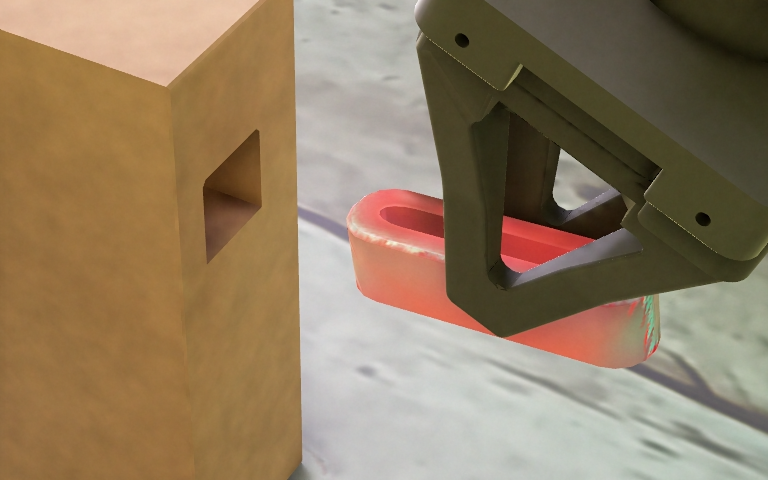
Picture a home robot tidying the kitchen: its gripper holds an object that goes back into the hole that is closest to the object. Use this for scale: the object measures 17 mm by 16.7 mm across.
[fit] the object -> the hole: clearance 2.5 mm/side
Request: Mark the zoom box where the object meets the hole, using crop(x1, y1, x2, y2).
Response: crop(140, 0, 510, 370)
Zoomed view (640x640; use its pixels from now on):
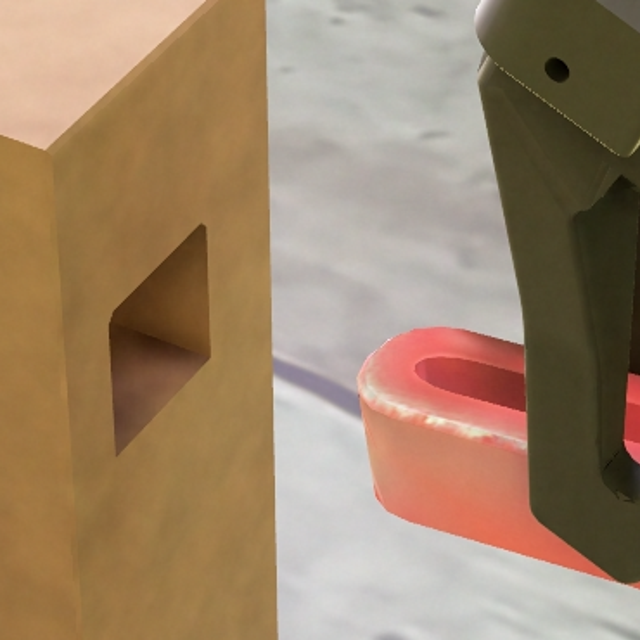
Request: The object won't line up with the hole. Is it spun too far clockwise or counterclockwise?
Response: It's spun 3° too far counterclockwise.
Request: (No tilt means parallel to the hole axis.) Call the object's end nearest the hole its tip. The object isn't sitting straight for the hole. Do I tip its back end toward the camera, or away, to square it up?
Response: Away
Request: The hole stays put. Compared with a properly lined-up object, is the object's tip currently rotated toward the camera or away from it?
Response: The tip is rotated 5° away from the camera.
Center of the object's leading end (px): x=375, y=406
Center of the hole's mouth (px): x=160, y=337
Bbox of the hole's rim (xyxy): [107, 217, 210, 457]
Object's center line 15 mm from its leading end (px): x=487, y=436
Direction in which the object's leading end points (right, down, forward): [-0.86, -0.24, 0.45]
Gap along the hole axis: 29.7 mm
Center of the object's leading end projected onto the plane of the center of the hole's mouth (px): x=159, y=327
